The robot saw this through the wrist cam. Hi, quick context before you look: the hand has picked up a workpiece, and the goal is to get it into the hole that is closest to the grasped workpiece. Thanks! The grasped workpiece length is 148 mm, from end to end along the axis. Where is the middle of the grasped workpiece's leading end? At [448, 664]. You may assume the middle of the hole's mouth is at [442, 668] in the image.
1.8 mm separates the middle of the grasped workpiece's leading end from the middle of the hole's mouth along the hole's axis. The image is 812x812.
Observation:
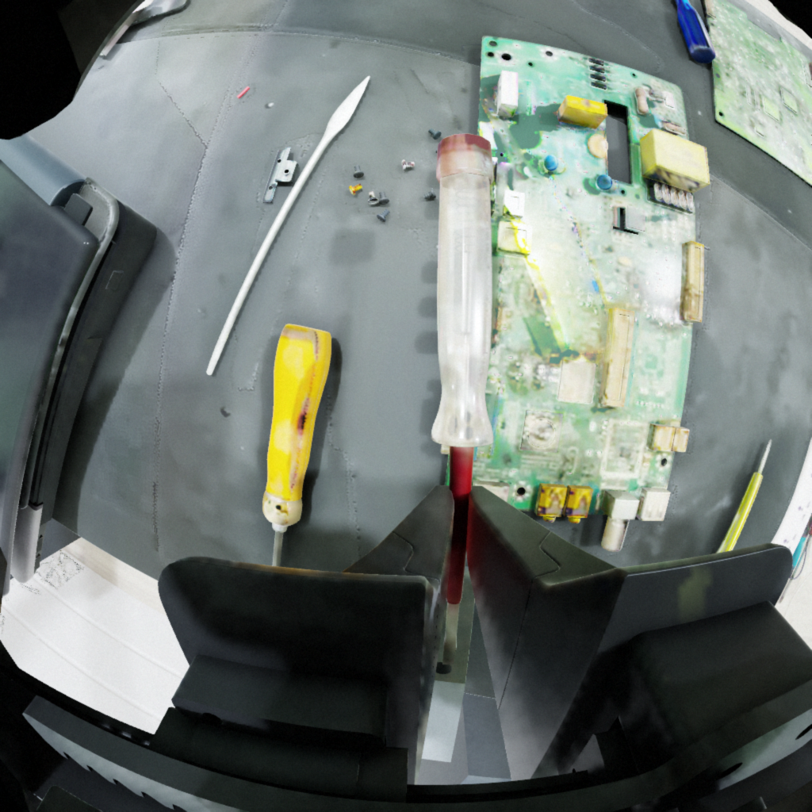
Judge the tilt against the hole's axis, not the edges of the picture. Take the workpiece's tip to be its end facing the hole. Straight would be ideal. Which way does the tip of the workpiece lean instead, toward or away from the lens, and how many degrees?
Toward the lens, 4.7°

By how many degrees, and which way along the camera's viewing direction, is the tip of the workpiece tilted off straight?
4.7° toward the camera

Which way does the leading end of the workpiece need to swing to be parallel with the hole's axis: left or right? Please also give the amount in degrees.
Left, 1.2 deg
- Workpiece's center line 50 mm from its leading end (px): [460, 506]
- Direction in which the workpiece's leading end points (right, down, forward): [-0.03, 1.00, 0.05]
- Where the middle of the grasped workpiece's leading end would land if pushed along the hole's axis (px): [447, 668]
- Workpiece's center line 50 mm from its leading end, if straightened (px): [464, 512]
